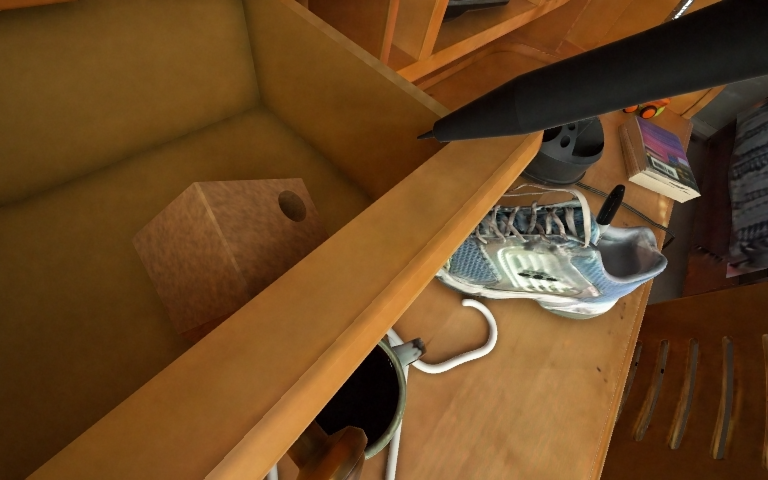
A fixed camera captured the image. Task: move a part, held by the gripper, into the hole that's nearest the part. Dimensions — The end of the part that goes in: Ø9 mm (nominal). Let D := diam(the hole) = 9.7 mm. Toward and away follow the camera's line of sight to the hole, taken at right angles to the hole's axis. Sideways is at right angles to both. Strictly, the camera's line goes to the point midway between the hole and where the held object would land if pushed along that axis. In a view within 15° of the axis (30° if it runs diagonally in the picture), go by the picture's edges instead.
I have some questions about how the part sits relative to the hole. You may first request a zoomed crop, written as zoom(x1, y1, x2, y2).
zoom(170, 0, 540, 370)
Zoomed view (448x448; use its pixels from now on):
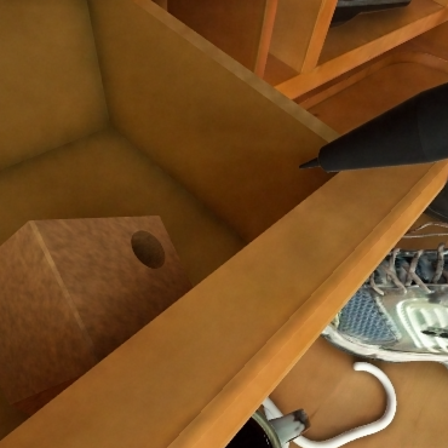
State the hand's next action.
Tilt the part's rear end 11° toward the top of the picture and 20° further from the camera, pivoting on its leading end. Move the part 0.16 cm toward the top of the picture and 0.32 cm further from the camera. Then slide it straight in.
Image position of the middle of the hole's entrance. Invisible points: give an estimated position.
(148, 249)
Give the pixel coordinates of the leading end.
(299, 167)
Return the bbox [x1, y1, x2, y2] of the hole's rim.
[131, 230, 165, 268]
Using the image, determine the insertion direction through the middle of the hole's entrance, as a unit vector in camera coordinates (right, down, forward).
[-0.81, 0.36, 0.46]
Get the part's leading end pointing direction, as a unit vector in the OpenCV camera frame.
[-0.75, 0.03, 0.66]
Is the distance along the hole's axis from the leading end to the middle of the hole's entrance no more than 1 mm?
no
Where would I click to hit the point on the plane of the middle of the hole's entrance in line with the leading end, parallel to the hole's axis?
(145, 260)
